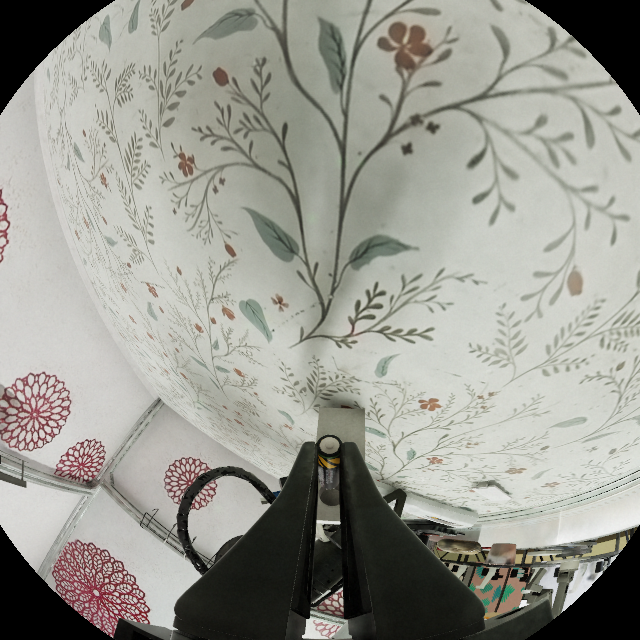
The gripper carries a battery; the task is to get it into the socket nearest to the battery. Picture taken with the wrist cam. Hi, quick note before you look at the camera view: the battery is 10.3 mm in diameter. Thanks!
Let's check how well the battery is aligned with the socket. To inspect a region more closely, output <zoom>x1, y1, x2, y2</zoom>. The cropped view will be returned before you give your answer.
<zoom>290, 450, 390, 550</zoom>
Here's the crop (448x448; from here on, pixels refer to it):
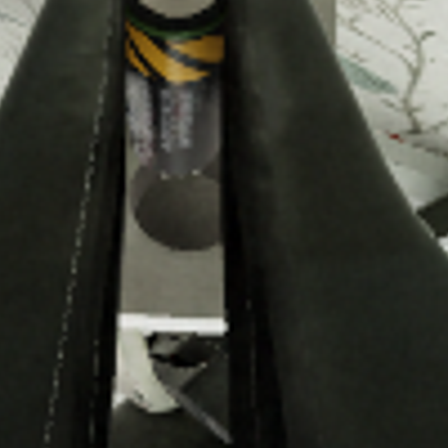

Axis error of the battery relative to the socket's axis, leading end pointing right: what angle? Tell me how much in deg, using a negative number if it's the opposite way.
0

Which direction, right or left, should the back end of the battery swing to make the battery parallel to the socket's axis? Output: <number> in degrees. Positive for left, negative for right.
0

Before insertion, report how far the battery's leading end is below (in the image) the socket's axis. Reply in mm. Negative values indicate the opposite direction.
-4.0

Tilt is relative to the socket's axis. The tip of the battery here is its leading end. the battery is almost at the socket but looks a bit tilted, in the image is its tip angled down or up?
its tip is angled down.
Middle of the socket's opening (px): (189, 195)
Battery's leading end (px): (175, 137)
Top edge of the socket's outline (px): (188, 140)
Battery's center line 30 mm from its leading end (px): (176, 39)
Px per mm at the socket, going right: 7.7
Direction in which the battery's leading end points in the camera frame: [0.03, 0.81, 0.59]
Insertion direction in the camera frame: [0.02, 0.73, 0.69]

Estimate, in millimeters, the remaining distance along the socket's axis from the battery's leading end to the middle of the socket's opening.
Unclear when looking along the axis: roughly 7 to 25 mm. A side view would settle it.
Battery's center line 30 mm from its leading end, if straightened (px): (179, 75)
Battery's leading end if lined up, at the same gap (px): (194, 169)
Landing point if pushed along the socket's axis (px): (173, 168)
